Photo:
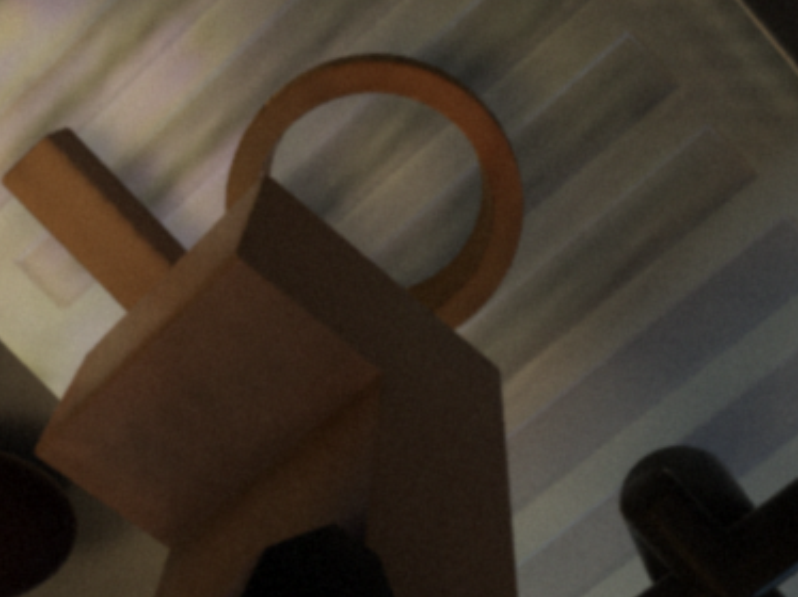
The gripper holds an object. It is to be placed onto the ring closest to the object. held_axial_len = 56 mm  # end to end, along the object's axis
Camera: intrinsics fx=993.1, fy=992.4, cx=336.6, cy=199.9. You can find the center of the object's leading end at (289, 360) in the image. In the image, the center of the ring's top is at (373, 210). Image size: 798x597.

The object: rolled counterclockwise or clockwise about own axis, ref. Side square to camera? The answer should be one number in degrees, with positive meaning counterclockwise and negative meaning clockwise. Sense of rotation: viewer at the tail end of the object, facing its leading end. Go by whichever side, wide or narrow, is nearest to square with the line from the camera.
-30
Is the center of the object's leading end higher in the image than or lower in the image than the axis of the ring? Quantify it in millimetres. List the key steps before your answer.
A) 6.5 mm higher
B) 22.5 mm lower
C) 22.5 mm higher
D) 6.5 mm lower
Leading end at (289, 360), ring at (373, 210)
Gap along the axis ≈ 38.4 mm
Pushed straight on, it lands at (317, 257)
Its miss has a component of 47.4 px down in the image
Scale that way ≈ 7.26 px/mm
Offset = 47.4 / 7.26 = 6.5 mm
Answer: D
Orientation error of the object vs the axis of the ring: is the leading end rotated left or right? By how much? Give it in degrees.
right, 3°
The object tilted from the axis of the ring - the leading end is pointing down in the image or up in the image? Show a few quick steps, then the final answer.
Leading end at (289, 360)
20 mm back along its center line: (254, 510)
If it were straight, that would be at (264, 453)
The difference has a component of 60.9 px down in the image
At about 11.79 px/mm, that's 60.9 / 11.79 = 5.2 mm
Its tail end leans asin(5.2 / 20) = 15° that way, so its leading end points up in the image
Answer: up
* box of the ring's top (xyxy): [223, 59, 524, 352]
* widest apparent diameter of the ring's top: 301 px
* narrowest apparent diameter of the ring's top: 291 px
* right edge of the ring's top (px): (525, 212)
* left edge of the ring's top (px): (223, 209)
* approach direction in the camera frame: [0.05, -0.20, 0.98]
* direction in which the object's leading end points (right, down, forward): [0.10, -0.45, 0.89]
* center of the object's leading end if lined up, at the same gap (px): (366, 296)
